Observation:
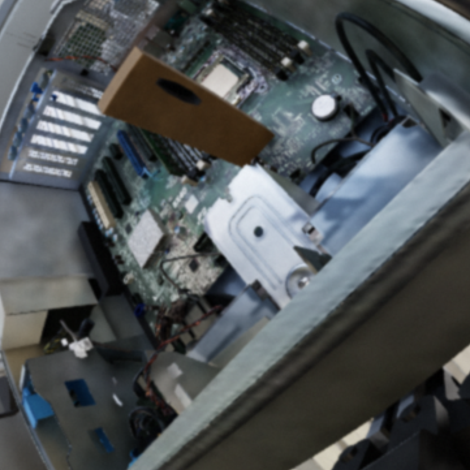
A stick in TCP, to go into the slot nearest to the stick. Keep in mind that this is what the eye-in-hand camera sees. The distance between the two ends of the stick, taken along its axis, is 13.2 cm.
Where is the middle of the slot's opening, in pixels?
[180, 92]
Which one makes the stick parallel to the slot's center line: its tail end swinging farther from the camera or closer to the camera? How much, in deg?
6° farther
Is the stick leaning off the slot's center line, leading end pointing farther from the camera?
yes
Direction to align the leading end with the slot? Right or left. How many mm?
4 mm right
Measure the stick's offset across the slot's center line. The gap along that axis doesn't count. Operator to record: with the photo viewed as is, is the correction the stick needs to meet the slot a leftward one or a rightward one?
Rightward
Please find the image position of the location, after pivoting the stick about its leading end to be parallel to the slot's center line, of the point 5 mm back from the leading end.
[320, 260]
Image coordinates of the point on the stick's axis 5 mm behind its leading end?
[320, 260]
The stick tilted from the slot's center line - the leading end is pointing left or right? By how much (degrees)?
1° right
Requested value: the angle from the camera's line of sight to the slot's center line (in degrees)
37
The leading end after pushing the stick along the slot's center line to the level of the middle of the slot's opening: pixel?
[175, 96]
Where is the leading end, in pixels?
[313, 251]
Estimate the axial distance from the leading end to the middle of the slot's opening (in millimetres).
131
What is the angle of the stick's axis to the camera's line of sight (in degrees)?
66
